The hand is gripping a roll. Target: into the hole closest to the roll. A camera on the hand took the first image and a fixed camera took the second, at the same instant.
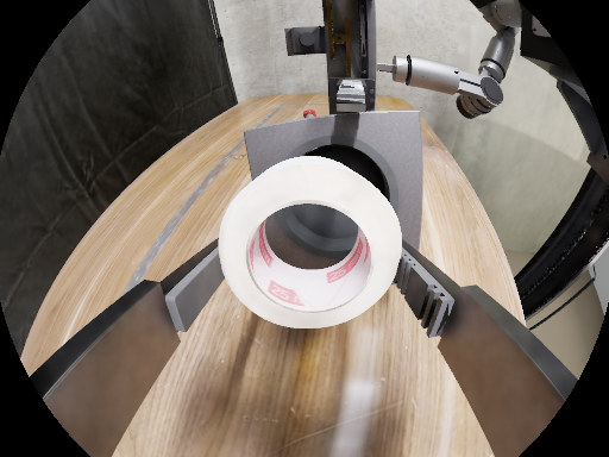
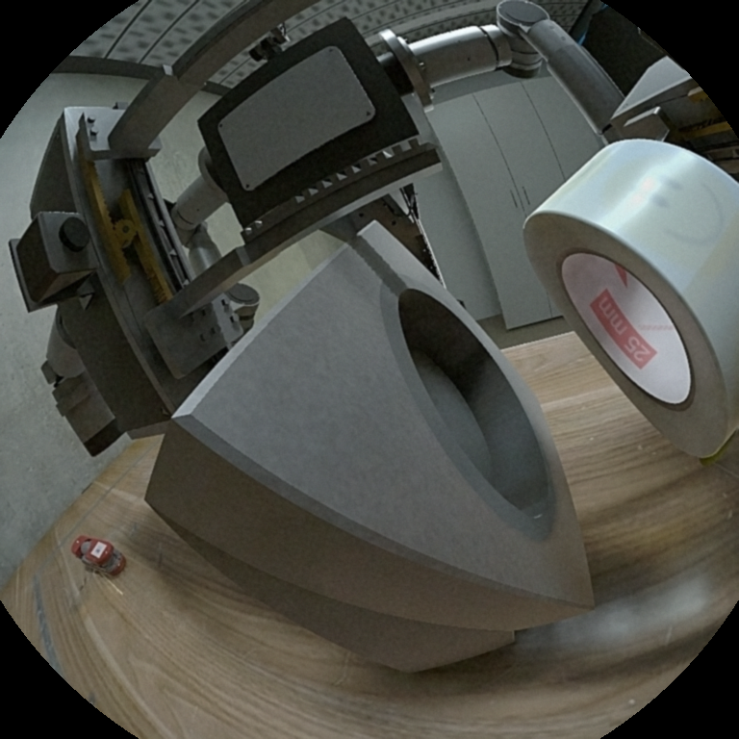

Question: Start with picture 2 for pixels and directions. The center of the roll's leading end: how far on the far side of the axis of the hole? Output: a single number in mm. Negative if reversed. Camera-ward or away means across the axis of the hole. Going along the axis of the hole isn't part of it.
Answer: -5
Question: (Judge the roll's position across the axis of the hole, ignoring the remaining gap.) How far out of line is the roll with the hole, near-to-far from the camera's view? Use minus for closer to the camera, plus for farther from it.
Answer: -5 mm
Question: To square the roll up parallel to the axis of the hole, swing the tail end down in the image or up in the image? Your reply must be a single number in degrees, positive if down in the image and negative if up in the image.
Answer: 5.9
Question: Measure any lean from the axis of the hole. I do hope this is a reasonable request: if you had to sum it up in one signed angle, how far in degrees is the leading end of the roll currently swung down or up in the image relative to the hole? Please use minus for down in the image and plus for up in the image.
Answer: -5.9°
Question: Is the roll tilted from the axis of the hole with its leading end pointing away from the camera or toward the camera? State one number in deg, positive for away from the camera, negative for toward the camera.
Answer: -8.1
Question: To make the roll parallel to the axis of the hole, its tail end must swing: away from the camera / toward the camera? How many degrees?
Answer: 8.1° toward
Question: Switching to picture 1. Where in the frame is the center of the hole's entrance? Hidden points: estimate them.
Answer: x=333, y=201
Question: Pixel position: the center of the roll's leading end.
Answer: x=308, y=229
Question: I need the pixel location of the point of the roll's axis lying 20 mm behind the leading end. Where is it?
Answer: x=308, y=250
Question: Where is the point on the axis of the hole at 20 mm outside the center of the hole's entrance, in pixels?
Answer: x=330, y=212
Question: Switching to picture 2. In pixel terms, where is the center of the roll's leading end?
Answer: x=617, y=344
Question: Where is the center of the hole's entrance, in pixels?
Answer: x=488, y=392
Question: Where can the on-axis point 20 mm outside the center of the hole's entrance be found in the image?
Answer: x=551, y=349
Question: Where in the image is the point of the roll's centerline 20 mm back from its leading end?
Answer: x=668, y=290
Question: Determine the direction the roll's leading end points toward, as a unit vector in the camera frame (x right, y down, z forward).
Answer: [-0.69, 0.63, 0.36]
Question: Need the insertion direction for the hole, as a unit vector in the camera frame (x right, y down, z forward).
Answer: [-0.67, 0.55, 0.51]
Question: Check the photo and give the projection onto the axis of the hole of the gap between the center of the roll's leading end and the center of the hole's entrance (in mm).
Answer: 34
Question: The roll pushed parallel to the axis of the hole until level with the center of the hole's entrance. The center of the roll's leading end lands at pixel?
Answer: x=500, y=423
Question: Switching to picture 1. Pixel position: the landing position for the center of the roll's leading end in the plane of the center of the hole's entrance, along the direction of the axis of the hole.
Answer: x=318, y=207
